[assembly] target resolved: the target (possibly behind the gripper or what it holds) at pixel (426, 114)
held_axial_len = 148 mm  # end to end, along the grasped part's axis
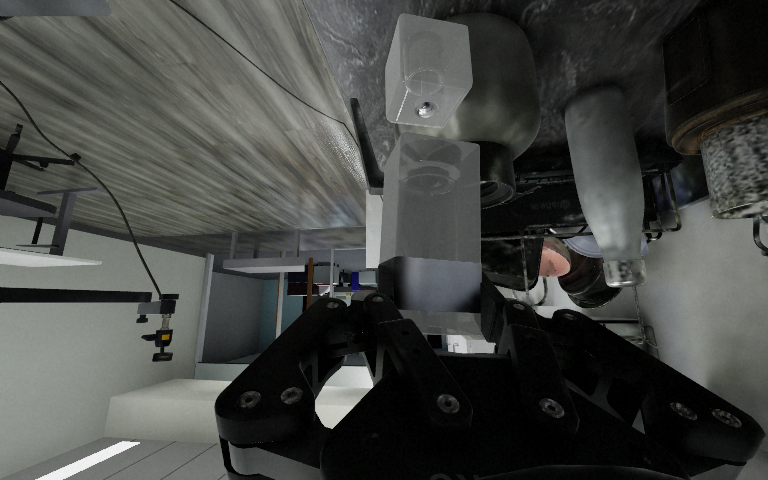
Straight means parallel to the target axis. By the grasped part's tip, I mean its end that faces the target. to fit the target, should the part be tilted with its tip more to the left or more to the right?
left

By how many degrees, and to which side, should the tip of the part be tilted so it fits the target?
4° to the left

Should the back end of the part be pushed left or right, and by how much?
Right, 4°

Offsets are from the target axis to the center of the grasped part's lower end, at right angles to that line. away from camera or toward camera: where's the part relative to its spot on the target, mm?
toward camera, 5.4 mm

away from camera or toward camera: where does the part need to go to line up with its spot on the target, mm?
away from camera, 5.4 mm

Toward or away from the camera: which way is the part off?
Toward the camera
